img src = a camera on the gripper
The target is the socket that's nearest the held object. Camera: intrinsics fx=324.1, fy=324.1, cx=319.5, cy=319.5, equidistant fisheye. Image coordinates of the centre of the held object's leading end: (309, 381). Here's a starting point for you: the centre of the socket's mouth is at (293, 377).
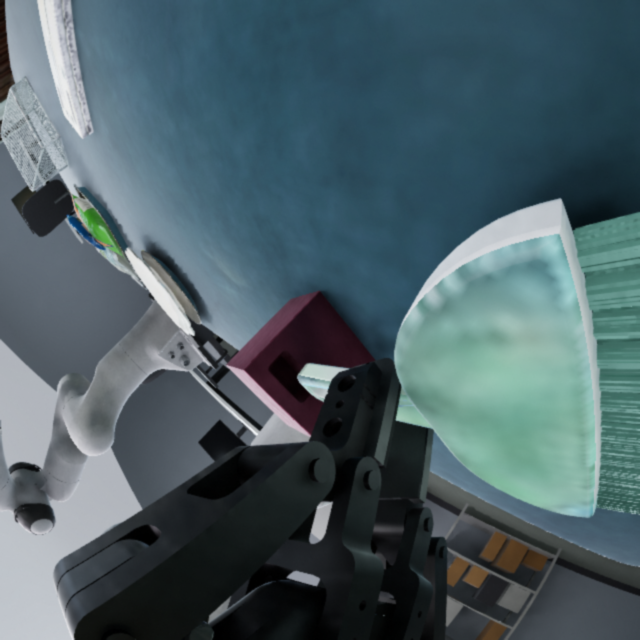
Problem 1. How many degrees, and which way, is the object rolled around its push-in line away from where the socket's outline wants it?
3° counterclockwise.
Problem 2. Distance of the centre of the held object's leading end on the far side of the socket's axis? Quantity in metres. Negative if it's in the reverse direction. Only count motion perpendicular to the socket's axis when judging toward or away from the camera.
0.0065
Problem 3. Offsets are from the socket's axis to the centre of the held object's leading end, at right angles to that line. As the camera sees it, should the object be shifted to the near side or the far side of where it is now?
the near side
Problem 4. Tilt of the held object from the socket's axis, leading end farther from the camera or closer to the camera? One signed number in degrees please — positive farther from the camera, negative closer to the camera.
-7
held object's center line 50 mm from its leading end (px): (383, 396)
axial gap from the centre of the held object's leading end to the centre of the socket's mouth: 0.0052 m
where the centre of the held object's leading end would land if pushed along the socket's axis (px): (304, 380)
